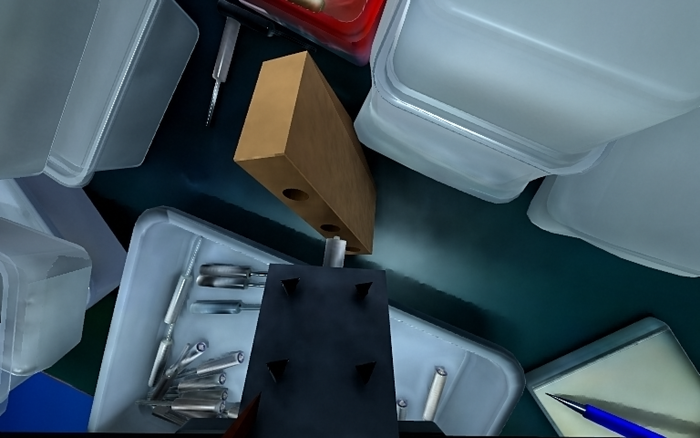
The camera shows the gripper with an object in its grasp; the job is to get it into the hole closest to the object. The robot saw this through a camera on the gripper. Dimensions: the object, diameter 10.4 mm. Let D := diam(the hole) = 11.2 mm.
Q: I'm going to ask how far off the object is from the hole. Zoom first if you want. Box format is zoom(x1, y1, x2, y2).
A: zoom(280, 200, 380, 300)
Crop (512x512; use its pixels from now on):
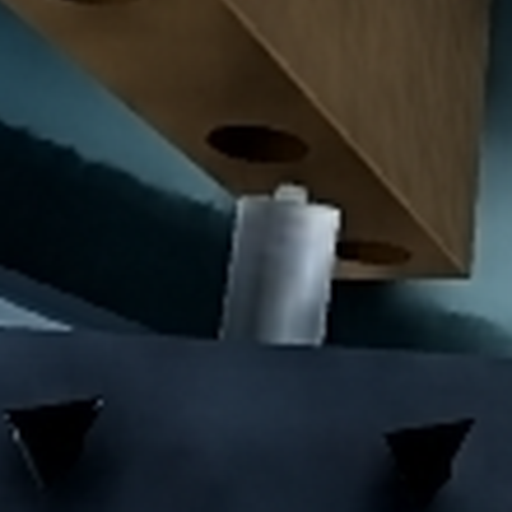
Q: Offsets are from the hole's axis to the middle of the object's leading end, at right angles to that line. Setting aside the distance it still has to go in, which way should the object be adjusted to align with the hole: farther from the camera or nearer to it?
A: Farther
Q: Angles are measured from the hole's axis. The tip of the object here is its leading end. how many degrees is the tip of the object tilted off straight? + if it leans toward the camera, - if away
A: +15°
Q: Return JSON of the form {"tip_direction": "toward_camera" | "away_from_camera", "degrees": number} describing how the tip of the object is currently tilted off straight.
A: {"tip_direction": "toward_camera", "degrees": 15}
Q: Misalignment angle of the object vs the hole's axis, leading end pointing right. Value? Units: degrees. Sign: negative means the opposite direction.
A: 1
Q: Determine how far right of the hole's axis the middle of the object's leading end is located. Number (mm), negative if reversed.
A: 4.2
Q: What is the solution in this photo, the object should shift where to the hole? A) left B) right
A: A
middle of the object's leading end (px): [292, 185]
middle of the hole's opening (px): [257, 144]
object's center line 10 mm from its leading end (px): [279, 281]
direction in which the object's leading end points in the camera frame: [0.13, -0.98, 0.13]
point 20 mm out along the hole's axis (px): [233, 326]
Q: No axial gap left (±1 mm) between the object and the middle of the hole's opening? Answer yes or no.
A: no
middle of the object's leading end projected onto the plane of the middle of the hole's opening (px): [298, 135]
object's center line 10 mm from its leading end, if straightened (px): [281, 278]
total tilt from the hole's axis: 15 deg
